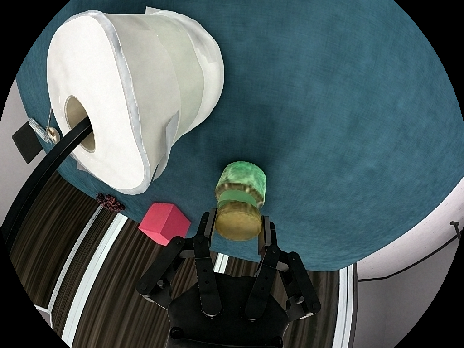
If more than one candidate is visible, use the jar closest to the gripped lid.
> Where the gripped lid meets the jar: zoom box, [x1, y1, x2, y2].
[180, 160, 280, 260]
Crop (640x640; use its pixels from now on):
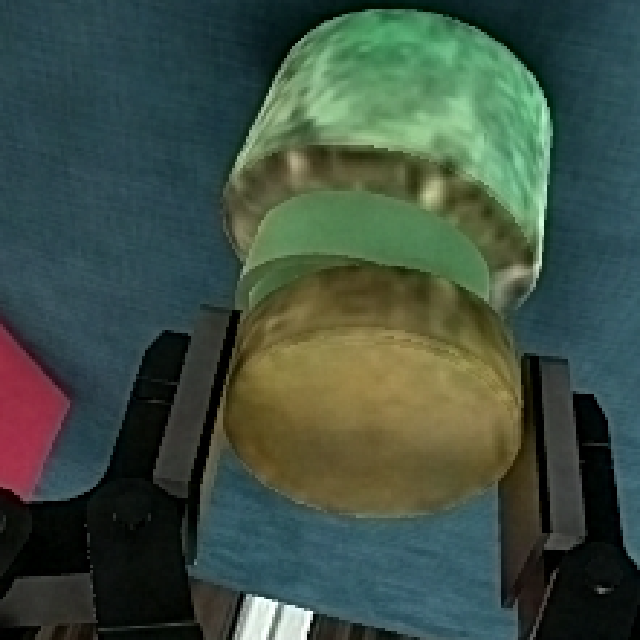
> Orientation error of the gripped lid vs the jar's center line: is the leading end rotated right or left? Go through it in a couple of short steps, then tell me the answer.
Leading end at (377, 367)
10 mm back along its center line: (372, 414)
If it were straight, that would be at (363, 420)
The difference has a component of 7.3 px right
At about 6.3 px/mm, that's 7.3 / 6.3 = 1.2 mm
Its tail end leans asin(1.2 / 10) = 7° that way, so its leading end points left
Answer: Left
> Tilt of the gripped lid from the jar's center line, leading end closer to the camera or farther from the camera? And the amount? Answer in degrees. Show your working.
If it were straight, the gripped lid would be seen about 61° from end-on
It's seen about 48° from end-on
Its tail end leans 61 - 48 = 13° closer to the camera, so its leading end points farther from the camera
Answer: Farther, 13°
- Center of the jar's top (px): (354, 329)
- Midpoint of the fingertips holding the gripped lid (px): (374, 388)
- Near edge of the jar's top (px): (371, 260)
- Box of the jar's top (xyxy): [234, 253, 478, 393]
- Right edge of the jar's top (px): (476, 360)
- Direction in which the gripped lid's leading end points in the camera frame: [0.10, -0.54, 0.83]
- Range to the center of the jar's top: 17.7 cm
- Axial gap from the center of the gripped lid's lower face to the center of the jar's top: 6.2 mm
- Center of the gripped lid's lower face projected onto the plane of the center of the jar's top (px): (385, 337)
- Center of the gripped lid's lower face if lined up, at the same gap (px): (345, 360)
